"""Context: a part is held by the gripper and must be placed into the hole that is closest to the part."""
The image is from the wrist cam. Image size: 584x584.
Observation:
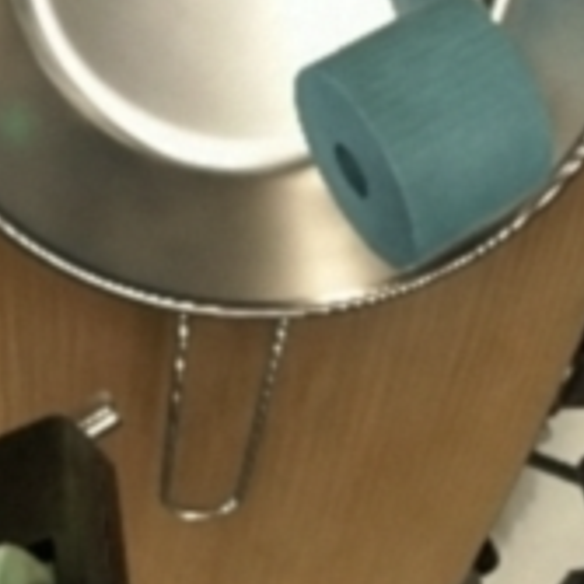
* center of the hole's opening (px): (351, 170)
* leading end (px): (114, 406)
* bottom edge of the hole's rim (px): (366, 198)
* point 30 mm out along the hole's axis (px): (162, 273)
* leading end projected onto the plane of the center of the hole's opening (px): (385, 257)
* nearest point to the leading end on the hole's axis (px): (69, 322)
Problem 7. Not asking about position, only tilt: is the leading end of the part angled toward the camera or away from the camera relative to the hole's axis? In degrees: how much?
toward, 7.3°
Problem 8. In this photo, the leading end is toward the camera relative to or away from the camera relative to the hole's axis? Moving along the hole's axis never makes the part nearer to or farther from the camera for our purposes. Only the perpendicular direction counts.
away
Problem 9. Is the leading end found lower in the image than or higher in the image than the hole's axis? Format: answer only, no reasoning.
lower
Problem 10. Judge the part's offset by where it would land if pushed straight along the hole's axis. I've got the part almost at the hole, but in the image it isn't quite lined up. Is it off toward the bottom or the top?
bottom
